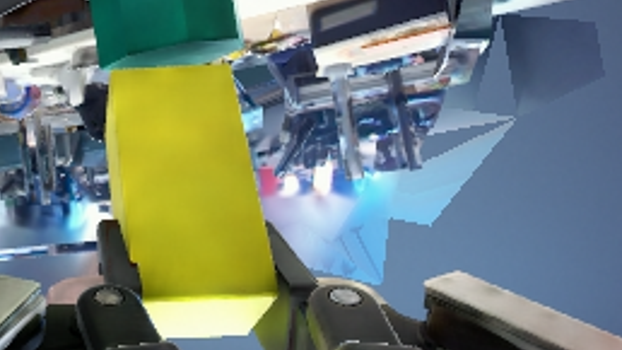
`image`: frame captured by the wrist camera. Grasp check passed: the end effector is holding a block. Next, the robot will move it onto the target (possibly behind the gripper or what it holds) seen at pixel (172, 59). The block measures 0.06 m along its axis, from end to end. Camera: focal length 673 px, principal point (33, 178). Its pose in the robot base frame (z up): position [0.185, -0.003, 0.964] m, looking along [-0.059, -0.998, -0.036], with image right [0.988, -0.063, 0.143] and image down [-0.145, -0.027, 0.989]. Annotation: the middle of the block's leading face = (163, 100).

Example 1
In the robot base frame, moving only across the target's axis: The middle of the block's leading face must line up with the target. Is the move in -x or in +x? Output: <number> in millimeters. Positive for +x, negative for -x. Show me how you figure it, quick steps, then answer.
Move right ≈ 4.1 mm, along [0.99, 0.16, 0.00]
Move away from the camera ≈ 5.8 mm, along [0.16, -0.99, 0.00]
x: 4.1 × 0.99 + 5.8 × 0.16 = 5.0 mm
Answer: 5.0
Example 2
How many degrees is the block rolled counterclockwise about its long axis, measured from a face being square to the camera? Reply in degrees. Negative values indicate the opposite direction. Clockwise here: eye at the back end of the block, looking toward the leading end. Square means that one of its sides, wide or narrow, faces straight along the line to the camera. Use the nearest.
-12
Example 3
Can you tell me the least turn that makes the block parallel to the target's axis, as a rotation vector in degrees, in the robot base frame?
[27, 4, 0]
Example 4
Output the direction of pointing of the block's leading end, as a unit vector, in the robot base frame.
[0.07, -0.45, -0.89]
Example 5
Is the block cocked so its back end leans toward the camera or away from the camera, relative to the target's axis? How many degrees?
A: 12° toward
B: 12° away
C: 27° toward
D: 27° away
C
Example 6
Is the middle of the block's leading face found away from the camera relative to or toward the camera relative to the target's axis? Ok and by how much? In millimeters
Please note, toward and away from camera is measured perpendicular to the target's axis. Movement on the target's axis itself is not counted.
Hard to tell from this view: somewhere between 17.0 mm toward and 1.0 mm toward. I'd look again from closer, or from another side.
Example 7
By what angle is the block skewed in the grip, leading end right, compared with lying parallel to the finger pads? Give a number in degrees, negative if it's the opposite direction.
-2
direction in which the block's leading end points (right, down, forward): [-0.03, -0.88, 0.48]
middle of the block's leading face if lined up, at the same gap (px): (178, 99)
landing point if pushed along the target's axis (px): (156, 58)
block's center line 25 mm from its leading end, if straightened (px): (177, 193)
